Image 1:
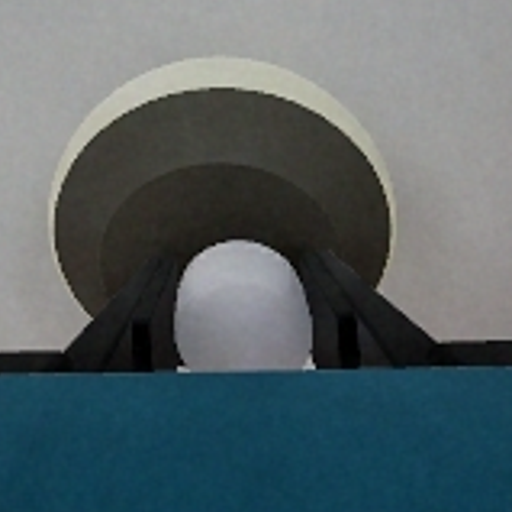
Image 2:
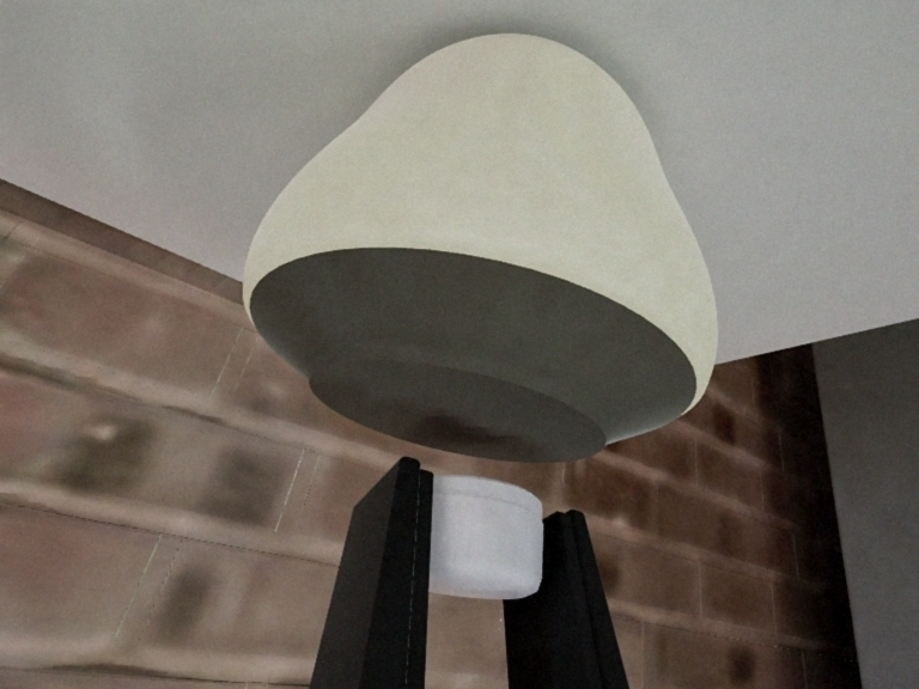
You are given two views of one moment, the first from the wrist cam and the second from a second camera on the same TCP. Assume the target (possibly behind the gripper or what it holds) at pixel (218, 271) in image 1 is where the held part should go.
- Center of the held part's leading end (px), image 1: (239, 298)
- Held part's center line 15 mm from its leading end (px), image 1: (242, 333)
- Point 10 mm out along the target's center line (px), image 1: (219, 296)
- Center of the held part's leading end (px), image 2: (470, 498)
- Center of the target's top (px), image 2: (453, 423)
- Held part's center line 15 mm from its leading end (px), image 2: (464, 573)
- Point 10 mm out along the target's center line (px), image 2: (445, 464)
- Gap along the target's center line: 16.5 mm
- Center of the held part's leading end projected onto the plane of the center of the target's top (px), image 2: (483, 427)
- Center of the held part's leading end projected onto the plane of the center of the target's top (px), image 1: (236, 257)

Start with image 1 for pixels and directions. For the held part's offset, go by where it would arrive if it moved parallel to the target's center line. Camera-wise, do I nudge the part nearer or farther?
farther

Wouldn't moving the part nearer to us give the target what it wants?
No

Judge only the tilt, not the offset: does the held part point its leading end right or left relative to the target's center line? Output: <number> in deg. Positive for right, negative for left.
1

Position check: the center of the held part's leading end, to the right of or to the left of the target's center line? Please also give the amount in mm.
Right, 5.3 mm

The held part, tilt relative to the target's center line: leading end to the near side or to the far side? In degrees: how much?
Far side, 12 deg

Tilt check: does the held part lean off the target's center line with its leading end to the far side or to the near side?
Far side

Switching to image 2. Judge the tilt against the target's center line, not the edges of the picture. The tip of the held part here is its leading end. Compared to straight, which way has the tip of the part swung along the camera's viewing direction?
Away from the camera

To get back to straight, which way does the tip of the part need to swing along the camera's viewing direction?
Toward the camera

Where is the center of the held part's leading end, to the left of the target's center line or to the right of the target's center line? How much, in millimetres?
Right, 7.1 mm
